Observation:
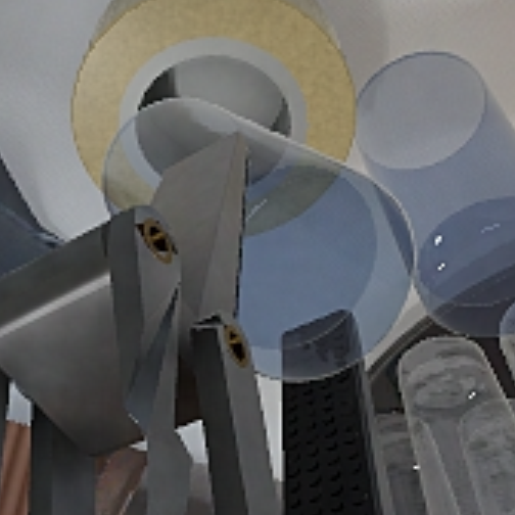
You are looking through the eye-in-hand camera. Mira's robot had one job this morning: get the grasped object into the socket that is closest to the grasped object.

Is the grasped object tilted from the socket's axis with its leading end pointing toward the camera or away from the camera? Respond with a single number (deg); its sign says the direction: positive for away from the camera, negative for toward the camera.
21
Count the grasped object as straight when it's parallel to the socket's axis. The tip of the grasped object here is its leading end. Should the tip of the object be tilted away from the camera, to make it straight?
No
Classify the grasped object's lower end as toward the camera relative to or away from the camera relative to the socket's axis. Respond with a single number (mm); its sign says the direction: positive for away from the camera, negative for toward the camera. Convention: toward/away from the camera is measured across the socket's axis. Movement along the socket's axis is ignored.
9.9
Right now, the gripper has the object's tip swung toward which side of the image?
Left
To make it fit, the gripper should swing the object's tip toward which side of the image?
Right
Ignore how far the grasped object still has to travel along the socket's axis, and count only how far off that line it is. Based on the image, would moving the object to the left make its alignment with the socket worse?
Yes
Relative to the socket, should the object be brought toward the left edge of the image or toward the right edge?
It should be brought toward the right edge.
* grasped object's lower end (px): [179, 178]
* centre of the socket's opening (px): [213, 130]
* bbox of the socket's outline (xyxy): [135, 56, 290, 194]
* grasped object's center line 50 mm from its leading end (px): [220, 208]
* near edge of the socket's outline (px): [217, 55]
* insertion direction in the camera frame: [0.02, -0.63, 0.77]
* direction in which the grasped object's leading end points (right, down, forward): [-0.29, -0.31, 0.91]
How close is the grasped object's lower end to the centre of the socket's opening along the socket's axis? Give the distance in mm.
Hard to tell at this size: probably 10 to 38 mm. A closer look would help.
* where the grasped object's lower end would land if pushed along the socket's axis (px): [182, 149]
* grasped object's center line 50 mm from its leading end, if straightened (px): [173, 258]
